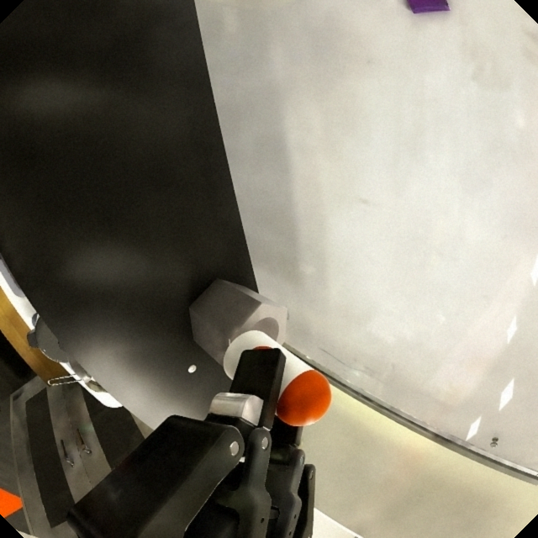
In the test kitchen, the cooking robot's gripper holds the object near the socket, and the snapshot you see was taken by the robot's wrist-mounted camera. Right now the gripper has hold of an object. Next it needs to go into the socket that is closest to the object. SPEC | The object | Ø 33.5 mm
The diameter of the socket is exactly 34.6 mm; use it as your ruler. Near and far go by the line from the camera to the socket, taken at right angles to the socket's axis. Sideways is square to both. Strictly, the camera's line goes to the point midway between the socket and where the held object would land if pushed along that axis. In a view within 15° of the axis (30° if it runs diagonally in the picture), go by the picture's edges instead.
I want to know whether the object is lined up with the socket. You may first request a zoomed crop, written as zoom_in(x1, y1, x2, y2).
zoom_in(130, 210, 390, 470)
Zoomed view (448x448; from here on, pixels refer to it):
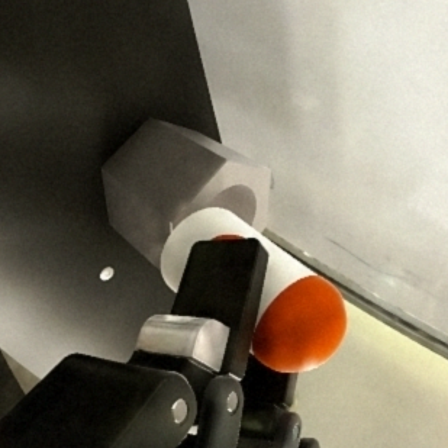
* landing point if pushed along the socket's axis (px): [187, 240]
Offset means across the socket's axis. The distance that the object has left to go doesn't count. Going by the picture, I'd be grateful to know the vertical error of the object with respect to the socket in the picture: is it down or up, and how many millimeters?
Down, 12 mm
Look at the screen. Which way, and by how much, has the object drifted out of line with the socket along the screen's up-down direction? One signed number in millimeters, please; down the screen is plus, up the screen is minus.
+12 mm
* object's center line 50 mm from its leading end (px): [307, 330]
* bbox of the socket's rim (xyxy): [191, 184, 256, 263]
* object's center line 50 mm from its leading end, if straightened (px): [320, 332]
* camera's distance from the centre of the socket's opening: 16.7 cm
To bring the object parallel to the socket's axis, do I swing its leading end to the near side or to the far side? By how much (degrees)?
near side, 10.8 degrees
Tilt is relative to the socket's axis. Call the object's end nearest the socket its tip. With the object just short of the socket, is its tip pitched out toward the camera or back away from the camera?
Back away from the camera
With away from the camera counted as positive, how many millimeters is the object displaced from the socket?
-14 mm
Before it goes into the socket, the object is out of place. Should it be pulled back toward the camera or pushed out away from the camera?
Pushed out
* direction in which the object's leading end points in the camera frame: [-0.61, -0.20, 0.77]
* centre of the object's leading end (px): [202, 251]
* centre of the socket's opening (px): [225, 225]
